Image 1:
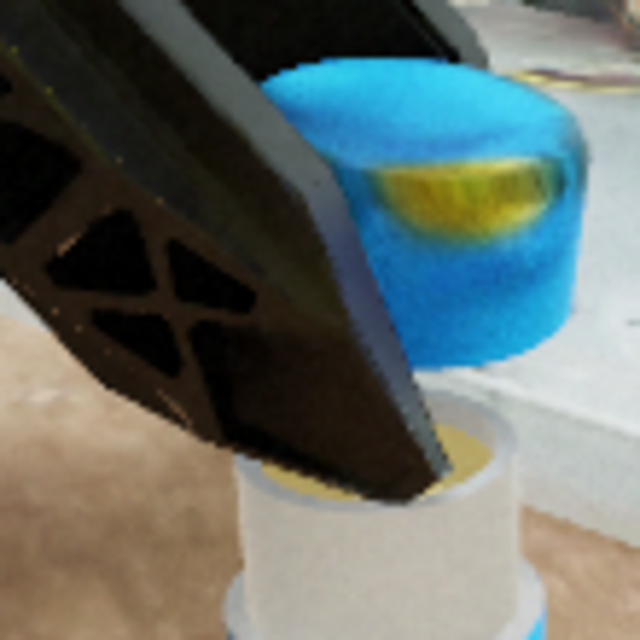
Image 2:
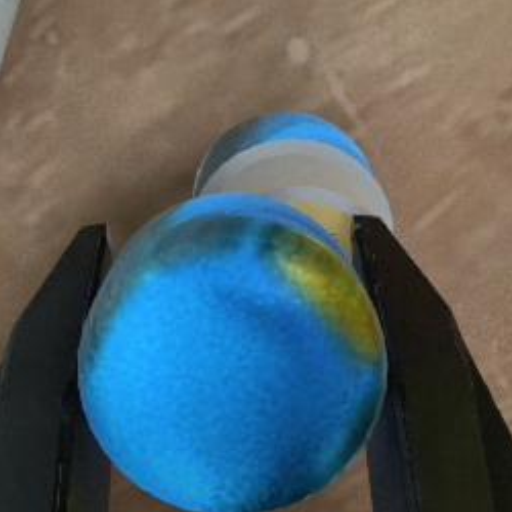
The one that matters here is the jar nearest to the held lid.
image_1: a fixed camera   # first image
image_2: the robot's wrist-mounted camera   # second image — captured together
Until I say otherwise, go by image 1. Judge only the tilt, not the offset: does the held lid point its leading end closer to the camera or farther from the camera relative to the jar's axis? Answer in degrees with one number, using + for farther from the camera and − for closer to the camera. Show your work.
If it were straight, the held lid would be seen about 67° from end-on
It's seen about 65° from end-on
Its rear end leans 67 - 65 = 2° closer to the camera, so its leading end points farther from the camera
Answer: 2

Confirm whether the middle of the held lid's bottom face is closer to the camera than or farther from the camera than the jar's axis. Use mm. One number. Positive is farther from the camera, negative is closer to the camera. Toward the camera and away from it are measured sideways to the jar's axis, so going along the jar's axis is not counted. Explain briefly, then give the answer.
Image 1: leading end at (399, 294), jar at (376, 445)
Image 2: leading end at (232, 322), jar at (298, 280)
Let g be the gap along the axis, d the offset away from image 1's camera, and s the offset to the right in image 1
s ≈ 2.8 mm
In image 1 it looks 14.4 mm out along the axis: 0.89 g + 0.45 d = 14.4
In image 2 it looks -9.2 mm across the axis (right is positive): -0.98 d - 0.19 s = -9.2
Solving: g = 11.7 mm, d = 8.8 mm
Answer: 8.8

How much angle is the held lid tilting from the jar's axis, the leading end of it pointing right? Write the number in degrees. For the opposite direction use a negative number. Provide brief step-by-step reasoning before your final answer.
Leading end at (399, 294)
10 mm back along its center line: (407, 199)
If it were straight, that would be at (395, 197)
The difference has a component of 12.2 px right
At about 10.65 px/mm, that's 12.2 / 10.65 = 1.1 mm
Its rear end leans asin(1.1 / 10) = 6° that way, so its leading end points left
Answer: -6
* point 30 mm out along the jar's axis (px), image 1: (362, 147)
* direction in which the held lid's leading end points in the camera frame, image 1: [-0.09, 0.79, 0.61]
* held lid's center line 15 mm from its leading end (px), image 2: (232, 365)
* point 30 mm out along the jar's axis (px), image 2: (320, 390)
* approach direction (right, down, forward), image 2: [0.00, -0.27, 0.96]
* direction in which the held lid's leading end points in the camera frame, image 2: [0.01, -0.14, 0.99]
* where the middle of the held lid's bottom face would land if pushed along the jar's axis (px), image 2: (232, 285)
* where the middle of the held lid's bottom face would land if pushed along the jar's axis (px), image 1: (403, 403)
